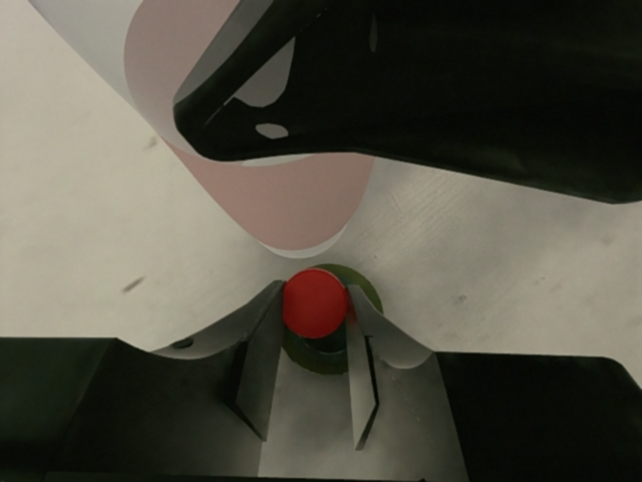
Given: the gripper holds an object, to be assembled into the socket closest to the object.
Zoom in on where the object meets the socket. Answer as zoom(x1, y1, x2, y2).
zoom(240, 230, 410, 400)
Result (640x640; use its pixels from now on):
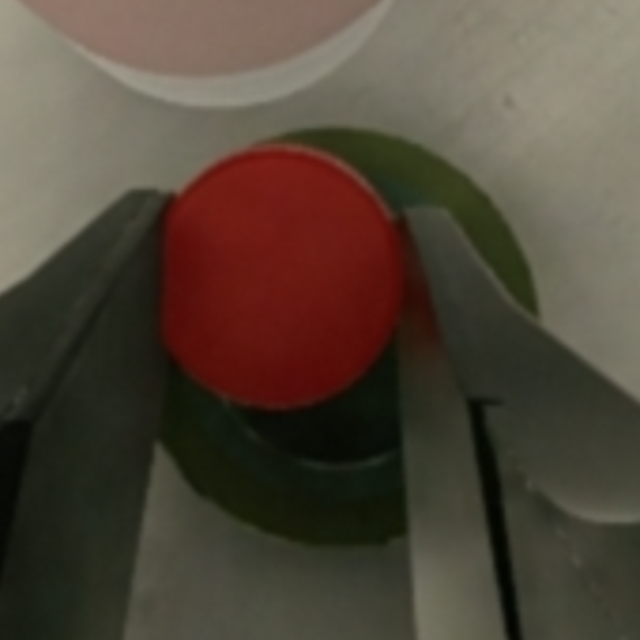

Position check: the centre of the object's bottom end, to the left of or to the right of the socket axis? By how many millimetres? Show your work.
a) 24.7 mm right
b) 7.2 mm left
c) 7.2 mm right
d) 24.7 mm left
Leading end at x=279, y=266, socket at x=335, y=329
Gap along the axis ≈ 4.2 mm
Pushed straight in, it lands at x=281, y=268
Its miss has a component of 54.8 px left
Scale that way ≈ 7.57 px/mm
Offset = 54.8 / 7.57 = 7.2 mm
Answer: b

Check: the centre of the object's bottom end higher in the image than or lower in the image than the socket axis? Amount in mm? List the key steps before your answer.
Leading end at x=279, y=266, socket at x=335, y=329
Gap along the axis ≈ 4.2 mm
Pushed straight in, it lands at x=281, y=268
Its miss has a component of 61.0 px toward the top of the picture
Scale that way ≈ 7.79 px/mm
Offset = 61.0 / 7.79 = 7.8 mm
Answer: Higher, 7.8 mm

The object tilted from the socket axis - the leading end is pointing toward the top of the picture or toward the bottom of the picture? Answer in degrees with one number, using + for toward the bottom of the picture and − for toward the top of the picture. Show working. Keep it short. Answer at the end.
Leading end at x=279, y=266
10 mm back along its center line: x=275, y=277
If it were straight, that would be at x=275, y=260
The difference has a component of 17.0 px toward the bottom of the picture
At about 8.44 px/mm, that's 17.0 / 8.44 = 2.0 mm
Its top leans asin(2.0 / 10) = 12° that way, so its leading end points toward the top of the picture
Answer: -12
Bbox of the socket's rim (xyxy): [205, 197, 467, 468]
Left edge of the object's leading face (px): x=158, y=266
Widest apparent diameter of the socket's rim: 273 px
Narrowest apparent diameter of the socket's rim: 262 px
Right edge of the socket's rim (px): x=468, y=329
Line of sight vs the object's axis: 8°
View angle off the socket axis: 1°
